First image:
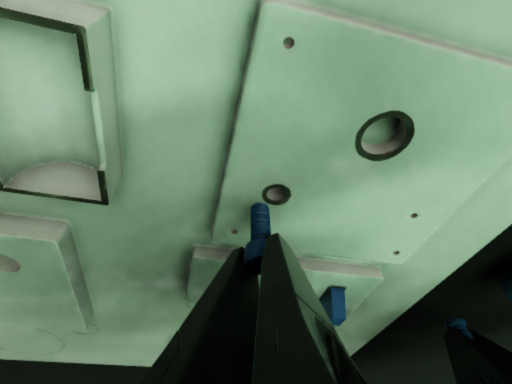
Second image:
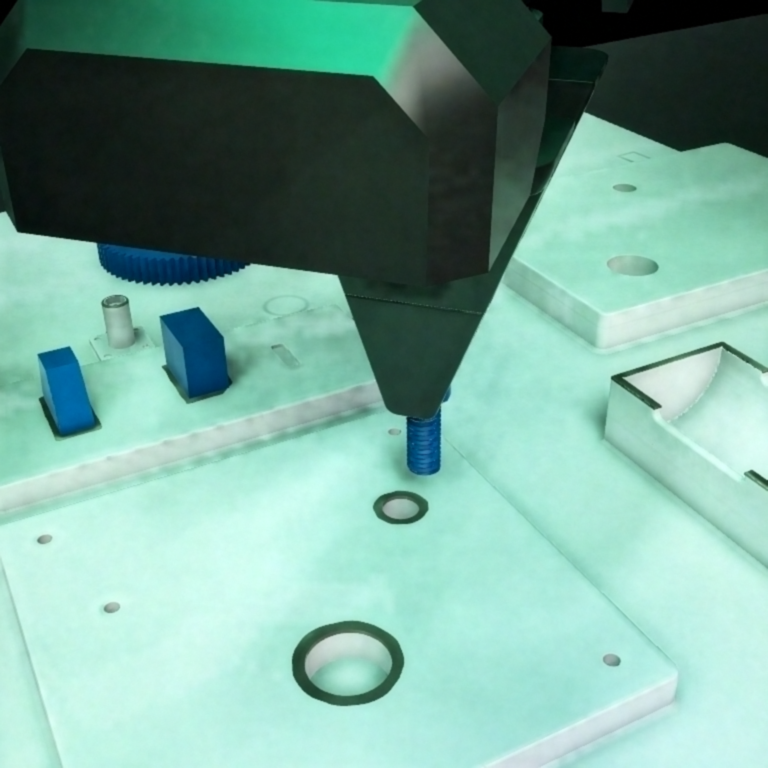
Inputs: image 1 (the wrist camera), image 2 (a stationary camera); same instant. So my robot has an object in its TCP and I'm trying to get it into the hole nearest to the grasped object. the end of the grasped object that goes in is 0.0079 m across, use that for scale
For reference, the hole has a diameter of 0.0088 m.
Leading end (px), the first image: (259, 208)
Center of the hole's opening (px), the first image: (276, 194)
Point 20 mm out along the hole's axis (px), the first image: (280, 229)
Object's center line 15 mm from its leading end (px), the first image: (260, 237)
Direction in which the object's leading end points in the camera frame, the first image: [-0.02, -0.69, 0.72]
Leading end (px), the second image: (423, 466)
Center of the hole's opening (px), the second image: (400, 507)
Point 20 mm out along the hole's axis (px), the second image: (400, 437)
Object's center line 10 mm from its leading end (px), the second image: (423, 430)
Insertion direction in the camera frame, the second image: [0.02, 0.85, 0.52]
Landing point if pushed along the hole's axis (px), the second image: (423, 493)
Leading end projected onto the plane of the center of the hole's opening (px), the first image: (259, 195)

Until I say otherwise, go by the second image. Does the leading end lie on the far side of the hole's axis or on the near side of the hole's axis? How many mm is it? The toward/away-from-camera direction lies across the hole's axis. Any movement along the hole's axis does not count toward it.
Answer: 5.3 mm to the far side

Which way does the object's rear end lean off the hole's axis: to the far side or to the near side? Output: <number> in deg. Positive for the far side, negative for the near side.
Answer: 1

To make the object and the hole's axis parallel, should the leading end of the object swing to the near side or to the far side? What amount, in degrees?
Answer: 1 deg to the far side

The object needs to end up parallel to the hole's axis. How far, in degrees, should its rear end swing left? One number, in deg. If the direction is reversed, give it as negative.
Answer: 0

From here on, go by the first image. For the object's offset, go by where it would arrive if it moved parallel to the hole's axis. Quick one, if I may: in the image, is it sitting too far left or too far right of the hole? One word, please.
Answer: left
